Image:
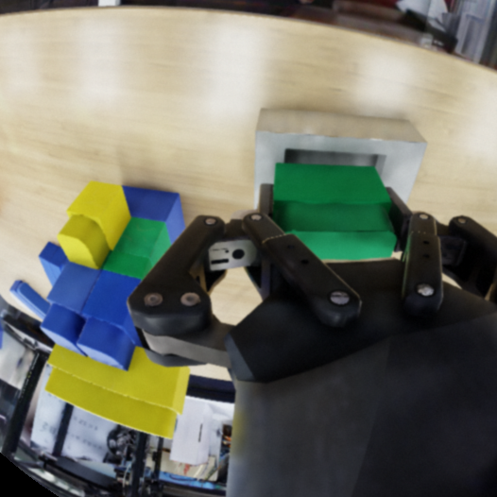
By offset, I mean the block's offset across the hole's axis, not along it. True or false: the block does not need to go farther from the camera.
True

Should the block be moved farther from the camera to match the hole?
No

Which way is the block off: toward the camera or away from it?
Away from the camera, 2 mm.

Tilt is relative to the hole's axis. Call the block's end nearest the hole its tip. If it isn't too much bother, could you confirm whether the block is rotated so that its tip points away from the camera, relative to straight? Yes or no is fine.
Yes

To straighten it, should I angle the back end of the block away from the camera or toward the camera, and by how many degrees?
Away from the camera, 3 degrees

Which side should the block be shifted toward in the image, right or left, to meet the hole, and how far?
Right, 8 mm

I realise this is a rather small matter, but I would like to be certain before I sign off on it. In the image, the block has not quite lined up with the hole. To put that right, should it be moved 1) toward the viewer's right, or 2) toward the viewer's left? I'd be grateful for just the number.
1

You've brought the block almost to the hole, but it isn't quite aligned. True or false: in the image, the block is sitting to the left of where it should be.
True
